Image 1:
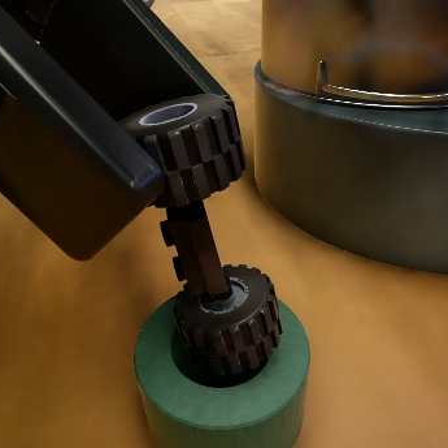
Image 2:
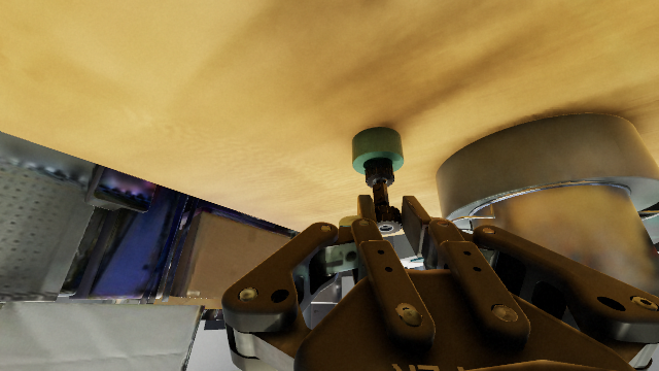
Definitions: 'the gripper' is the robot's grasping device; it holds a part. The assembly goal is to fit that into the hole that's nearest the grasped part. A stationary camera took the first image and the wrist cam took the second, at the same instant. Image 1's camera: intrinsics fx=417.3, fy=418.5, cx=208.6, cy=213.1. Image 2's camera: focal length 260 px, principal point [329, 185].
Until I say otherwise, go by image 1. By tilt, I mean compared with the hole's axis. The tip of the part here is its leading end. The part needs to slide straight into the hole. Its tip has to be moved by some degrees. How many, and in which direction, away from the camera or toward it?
5 degrees, away from the camera.
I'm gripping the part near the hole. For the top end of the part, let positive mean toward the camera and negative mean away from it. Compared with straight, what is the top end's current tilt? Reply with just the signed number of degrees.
-5
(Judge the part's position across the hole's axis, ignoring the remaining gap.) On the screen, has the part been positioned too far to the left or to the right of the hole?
It has been positioned too far to the right.
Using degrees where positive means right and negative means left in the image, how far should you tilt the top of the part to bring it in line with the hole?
10°
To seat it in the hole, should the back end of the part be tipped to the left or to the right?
right
